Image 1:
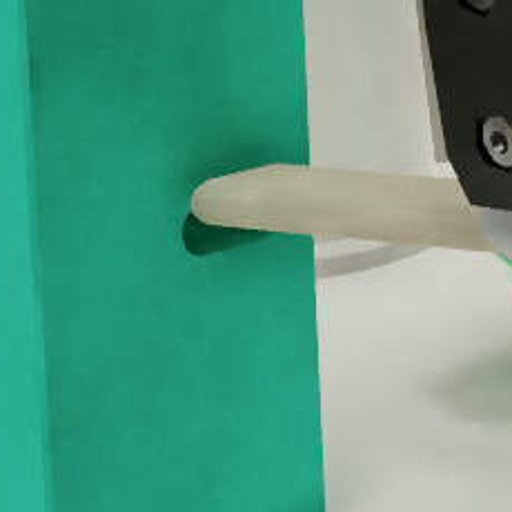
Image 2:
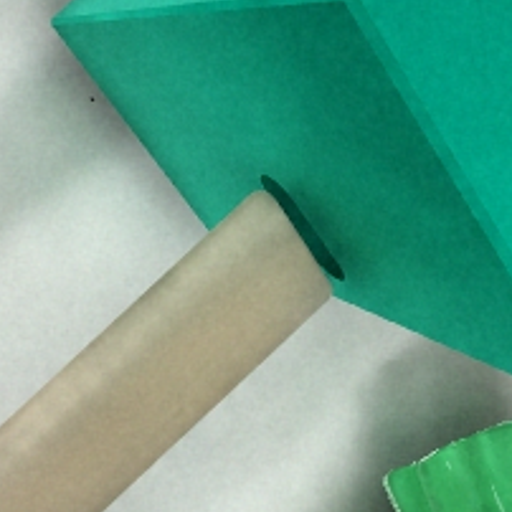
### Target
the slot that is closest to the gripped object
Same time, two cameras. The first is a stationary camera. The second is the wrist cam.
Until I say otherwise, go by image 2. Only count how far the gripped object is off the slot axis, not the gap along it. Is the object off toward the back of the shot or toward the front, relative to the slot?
Toward the front
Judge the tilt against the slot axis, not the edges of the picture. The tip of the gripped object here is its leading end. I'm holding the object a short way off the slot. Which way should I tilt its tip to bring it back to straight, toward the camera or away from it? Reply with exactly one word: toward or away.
toward
